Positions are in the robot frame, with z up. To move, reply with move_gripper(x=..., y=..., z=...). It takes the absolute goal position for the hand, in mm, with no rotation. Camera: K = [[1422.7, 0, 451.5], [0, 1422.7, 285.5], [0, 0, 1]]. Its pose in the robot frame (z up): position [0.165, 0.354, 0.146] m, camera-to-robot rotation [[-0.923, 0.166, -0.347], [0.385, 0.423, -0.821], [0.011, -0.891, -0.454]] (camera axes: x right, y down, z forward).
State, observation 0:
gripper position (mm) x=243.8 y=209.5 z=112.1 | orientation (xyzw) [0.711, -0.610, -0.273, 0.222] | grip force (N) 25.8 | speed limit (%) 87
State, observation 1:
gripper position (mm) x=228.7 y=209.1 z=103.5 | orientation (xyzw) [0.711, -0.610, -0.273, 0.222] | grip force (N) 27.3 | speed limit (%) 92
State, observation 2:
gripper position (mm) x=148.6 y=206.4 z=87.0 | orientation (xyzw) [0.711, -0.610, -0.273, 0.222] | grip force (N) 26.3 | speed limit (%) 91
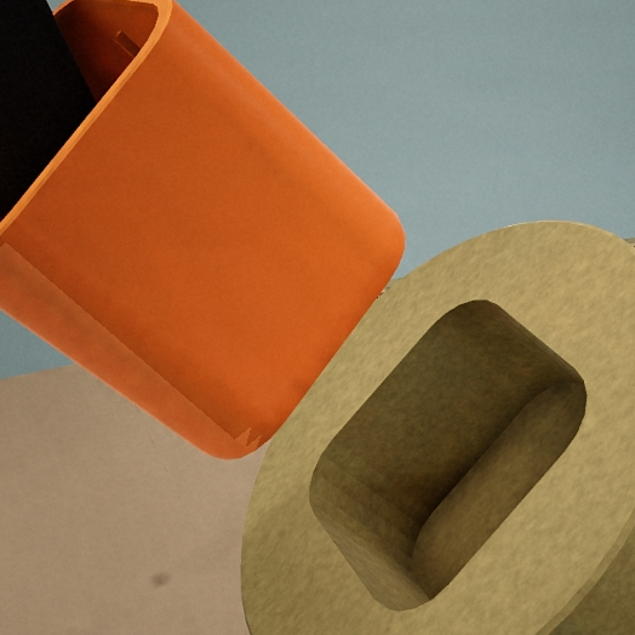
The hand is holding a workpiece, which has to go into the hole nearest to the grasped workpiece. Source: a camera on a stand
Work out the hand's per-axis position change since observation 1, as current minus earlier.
x=-80.1 y=-2.7 z=-16.5
